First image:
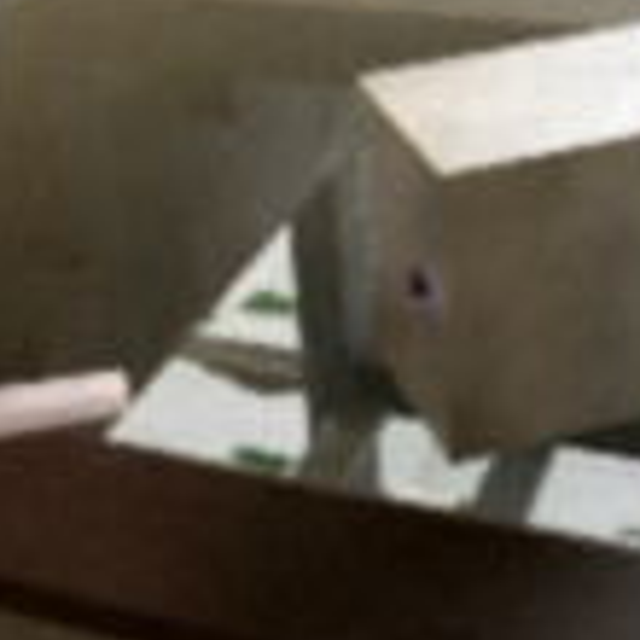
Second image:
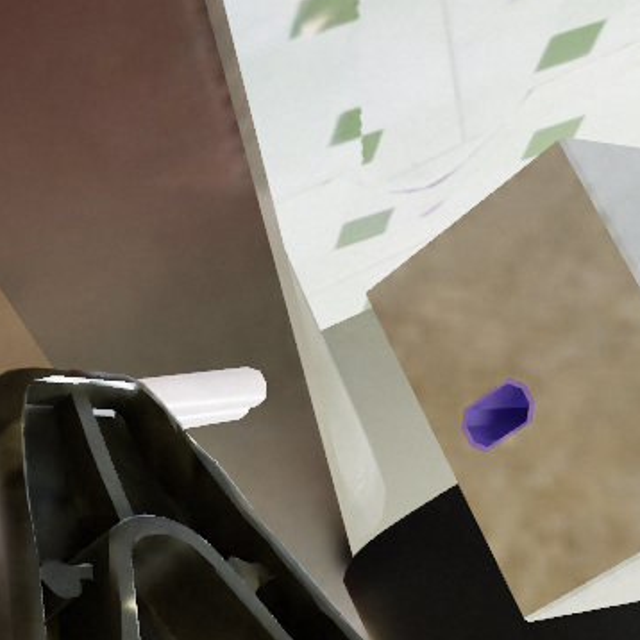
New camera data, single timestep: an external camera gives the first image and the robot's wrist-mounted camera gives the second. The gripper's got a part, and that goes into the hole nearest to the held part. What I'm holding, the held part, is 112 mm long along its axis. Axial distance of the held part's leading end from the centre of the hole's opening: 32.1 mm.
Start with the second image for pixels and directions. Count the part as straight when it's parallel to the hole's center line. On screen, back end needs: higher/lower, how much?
Higher, 4°

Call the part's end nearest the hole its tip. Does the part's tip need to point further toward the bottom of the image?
Yes

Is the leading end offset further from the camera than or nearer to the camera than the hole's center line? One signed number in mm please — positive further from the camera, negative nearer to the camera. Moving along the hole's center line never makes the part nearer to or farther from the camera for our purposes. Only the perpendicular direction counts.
1.9

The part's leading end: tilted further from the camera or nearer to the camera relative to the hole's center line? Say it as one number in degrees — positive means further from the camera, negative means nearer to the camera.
2

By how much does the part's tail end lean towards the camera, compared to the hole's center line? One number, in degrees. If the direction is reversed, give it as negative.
2
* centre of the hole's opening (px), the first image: (422, 293)
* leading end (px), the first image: (126, 391)
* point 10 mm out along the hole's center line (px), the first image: (331, 314)
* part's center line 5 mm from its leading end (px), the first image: (76, 399)
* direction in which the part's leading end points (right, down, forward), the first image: [0.95, -0.14, 0.28]
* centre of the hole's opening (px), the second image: (497, 415)
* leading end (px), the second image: (243, 393)
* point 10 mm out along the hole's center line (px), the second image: (431, 418)
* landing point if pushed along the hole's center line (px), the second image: (478, 386)
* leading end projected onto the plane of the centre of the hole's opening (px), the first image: (424, 322)
